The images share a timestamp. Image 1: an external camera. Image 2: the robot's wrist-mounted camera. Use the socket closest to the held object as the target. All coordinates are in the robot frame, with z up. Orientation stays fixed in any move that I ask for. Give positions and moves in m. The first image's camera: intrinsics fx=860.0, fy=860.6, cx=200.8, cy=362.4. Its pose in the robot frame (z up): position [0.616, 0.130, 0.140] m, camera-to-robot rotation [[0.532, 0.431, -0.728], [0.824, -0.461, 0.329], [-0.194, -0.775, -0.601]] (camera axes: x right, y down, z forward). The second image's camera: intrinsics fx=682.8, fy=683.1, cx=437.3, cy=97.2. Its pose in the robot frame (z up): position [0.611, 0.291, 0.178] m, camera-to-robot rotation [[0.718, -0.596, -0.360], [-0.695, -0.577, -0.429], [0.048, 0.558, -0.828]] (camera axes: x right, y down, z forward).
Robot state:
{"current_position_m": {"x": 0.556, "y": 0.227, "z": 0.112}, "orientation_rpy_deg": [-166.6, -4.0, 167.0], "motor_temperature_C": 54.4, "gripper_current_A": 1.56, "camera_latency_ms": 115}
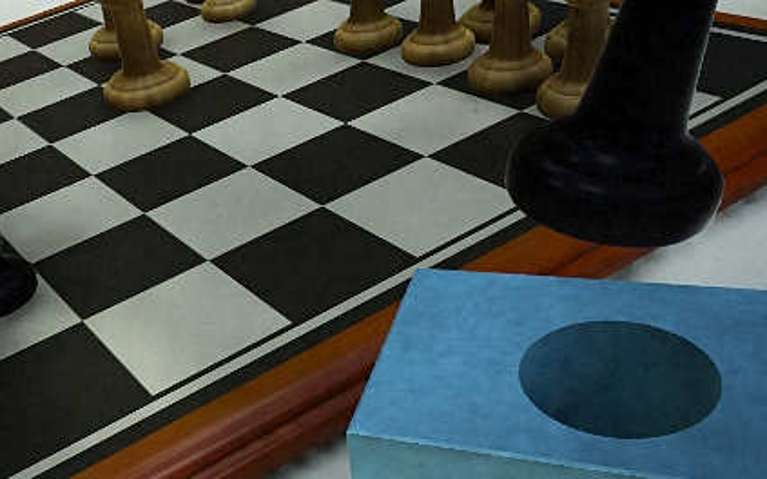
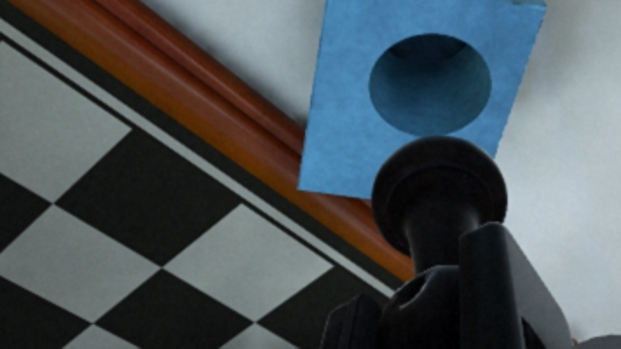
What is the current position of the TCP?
{"x": 0.556, "y": 0.227, "z": 0.112}
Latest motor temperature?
54.4 C
